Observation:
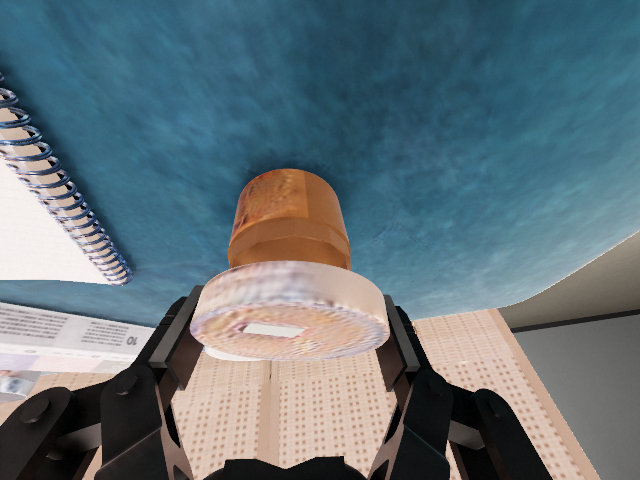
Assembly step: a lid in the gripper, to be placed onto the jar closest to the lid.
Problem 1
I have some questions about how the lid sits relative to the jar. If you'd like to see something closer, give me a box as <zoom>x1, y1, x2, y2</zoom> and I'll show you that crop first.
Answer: <zoom>190, 50, 500, 360</zoom>
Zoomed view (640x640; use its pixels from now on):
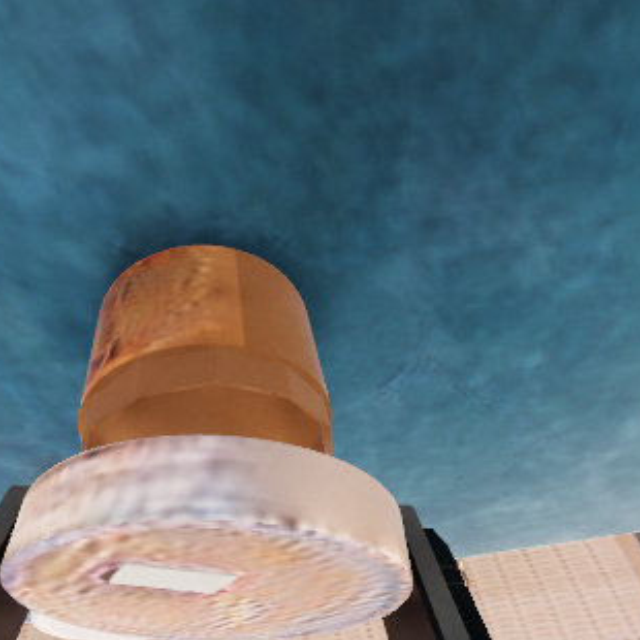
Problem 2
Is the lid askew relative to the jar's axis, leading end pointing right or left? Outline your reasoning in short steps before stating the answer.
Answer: Leading end at (218, 534)
10 mm back along its center line: (215, 579)
If it were straight, that would be at (219, 578)
The difference has a component of 4.7 px left
At about 4.58 px/mm, that's 4.7 / 4.58 = 1.0 mm
Its back end leans asin(1.0 / 10) = 6° that way, so its leading end points right
Answer: right
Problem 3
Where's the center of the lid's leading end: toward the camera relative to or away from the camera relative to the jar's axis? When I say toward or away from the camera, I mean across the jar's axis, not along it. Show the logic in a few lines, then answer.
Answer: Leading end at (218, 534), jar at (211, 466)
Gap along the axis ≈ 28.8 mm
Pushed straight on, it lands at (214, 435)
Its miss has a component of 30.8 px toward the camera
Scale that way ≈ 1.91 px/mm
Offset = 30.8 / 1.91 = 16.1 mm
Answer: toward
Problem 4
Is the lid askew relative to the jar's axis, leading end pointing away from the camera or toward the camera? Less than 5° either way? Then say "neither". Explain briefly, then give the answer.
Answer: If it were straight, the lid would be seen about 67° from end-on
It's seen about 68° from end-on
Its back end leans 68 - 67 = 1° away from the camera, so its leading end points toward the camera
Answer: neither
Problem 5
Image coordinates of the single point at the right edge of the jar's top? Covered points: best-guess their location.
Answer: (333, 459)
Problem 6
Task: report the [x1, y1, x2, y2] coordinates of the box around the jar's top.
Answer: [78, 380, 332, 521]
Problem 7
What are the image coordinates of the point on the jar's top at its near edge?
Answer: (207, 380)
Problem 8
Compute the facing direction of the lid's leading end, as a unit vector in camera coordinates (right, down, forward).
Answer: [-0.01, -0.76, 0.65]
